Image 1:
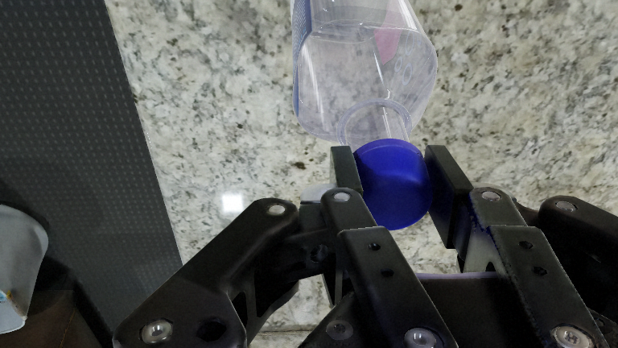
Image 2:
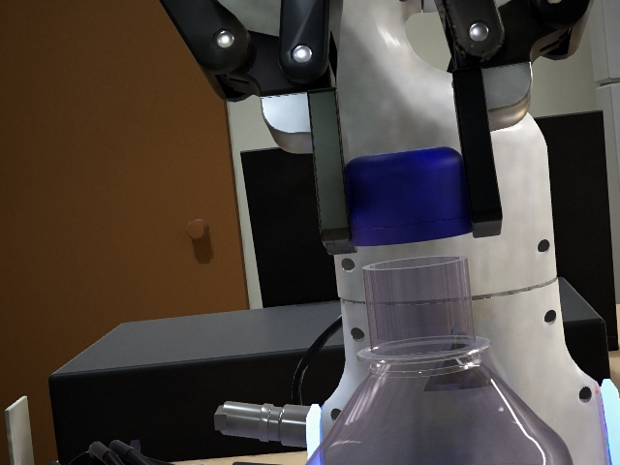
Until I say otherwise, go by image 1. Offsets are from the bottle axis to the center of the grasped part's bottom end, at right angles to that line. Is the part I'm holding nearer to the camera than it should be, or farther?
It's nearer than it should be.
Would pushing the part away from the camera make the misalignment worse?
No
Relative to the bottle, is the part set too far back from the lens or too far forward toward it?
Too far forward toward the lens, 1.9 mm.
